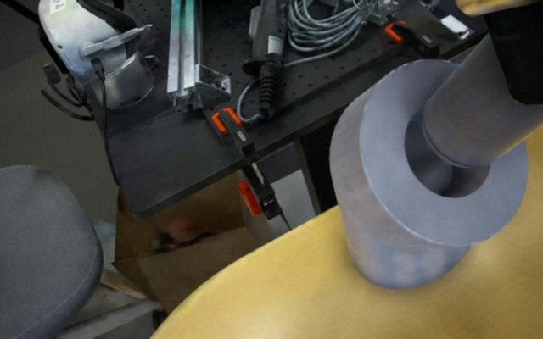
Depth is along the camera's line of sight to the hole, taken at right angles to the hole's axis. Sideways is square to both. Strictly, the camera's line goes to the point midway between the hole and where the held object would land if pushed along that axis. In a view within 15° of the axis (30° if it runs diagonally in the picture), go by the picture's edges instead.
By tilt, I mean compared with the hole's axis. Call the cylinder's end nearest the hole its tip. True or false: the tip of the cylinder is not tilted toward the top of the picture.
True

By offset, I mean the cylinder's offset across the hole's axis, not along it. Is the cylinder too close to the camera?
No.

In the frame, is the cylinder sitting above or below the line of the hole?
Above
